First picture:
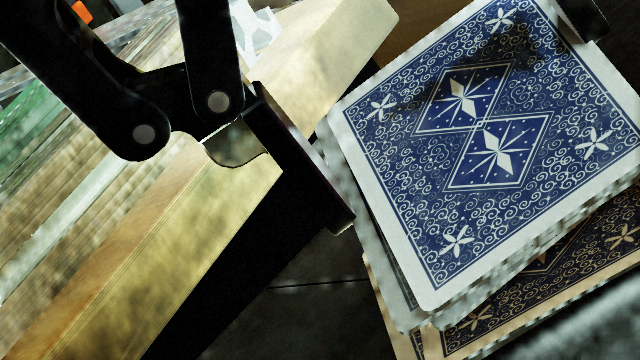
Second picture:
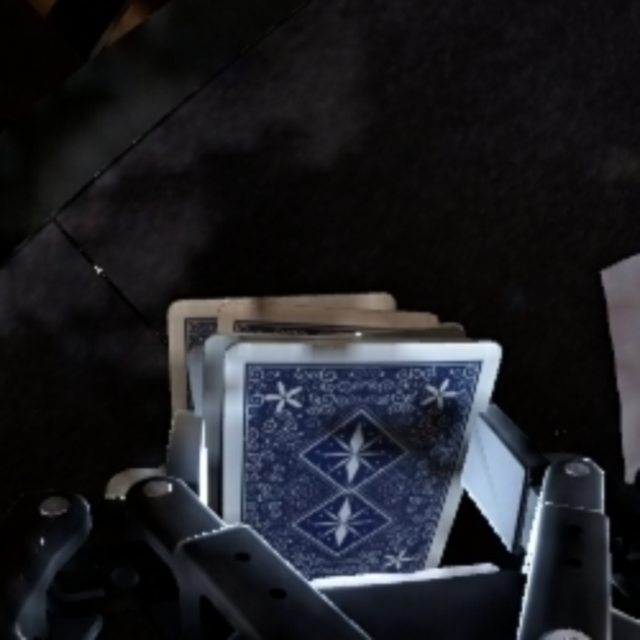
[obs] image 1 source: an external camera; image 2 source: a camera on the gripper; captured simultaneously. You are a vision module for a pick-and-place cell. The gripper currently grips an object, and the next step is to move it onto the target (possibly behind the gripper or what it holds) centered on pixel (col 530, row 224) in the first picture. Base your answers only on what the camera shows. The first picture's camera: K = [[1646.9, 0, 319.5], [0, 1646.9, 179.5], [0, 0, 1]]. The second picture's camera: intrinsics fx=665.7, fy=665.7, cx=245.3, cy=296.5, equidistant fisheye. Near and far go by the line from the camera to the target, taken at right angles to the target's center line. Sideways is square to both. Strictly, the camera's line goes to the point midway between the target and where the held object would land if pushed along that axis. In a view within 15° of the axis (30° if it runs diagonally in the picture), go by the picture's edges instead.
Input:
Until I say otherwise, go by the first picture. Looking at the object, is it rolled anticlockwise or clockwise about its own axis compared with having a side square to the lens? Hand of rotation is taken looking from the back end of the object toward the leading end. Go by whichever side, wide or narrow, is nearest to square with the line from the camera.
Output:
Clockwise
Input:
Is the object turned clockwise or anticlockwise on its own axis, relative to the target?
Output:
Anticlockwise
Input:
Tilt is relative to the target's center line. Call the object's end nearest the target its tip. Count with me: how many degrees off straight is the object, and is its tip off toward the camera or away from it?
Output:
17 degrees, away from the camera.
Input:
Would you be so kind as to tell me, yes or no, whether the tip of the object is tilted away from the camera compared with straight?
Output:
Yes
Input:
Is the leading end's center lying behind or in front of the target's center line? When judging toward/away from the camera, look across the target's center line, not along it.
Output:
Behind
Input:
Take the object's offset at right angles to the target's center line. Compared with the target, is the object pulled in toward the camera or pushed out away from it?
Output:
Pushed out
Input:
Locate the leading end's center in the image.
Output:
x=475, y=148
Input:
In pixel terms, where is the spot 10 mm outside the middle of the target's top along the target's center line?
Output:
x=509, y=190
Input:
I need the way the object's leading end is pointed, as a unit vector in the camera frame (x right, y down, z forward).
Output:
[0.56, 0.62, 0.55]
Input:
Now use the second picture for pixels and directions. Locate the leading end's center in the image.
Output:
x=329, y=477
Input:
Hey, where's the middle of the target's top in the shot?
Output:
x=316, y=456
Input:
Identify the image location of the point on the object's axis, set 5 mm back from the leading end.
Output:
x=331, y=491
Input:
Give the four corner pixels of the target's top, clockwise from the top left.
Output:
x=218, y=300, x=441, y=313, x=393, y=576, x=198, y=580
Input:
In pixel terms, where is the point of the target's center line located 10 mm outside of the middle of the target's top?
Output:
x=324, y=471
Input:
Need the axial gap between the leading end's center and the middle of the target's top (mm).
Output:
21.7 mm
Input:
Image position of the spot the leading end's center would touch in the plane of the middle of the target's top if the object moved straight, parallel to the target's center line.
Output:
x=312, y=443
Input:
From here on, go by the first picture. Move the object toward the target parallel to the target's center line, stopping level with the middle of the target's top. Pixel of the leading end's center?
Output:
x=521, y=222
